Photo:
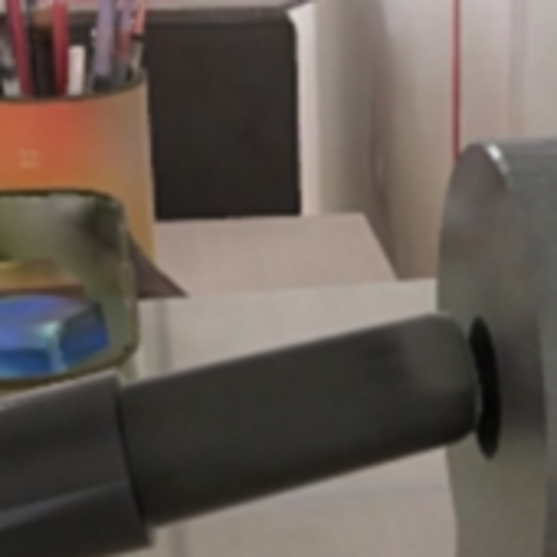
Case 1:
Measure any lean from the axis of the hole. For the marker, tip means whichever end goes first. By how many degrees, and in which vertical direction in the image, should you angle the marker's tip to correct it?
10° down

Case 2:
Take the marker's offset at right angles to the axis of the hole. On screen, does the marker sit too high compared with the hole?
Yes

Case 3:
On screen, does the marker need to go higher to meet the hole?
No

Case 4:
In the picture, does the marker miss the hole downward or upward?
It misses upward in the picture.

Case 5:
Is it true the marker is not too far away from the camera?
Yes

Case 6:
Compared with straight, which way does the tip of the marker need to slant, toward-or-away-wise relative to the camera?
Away from the camera

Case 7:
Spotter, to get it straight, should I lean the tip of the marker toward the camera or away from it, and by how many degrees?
Away from the camera, 4°

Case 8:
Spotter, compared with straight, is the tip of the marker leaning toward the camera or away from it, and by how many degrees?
Toward the camera, 4°
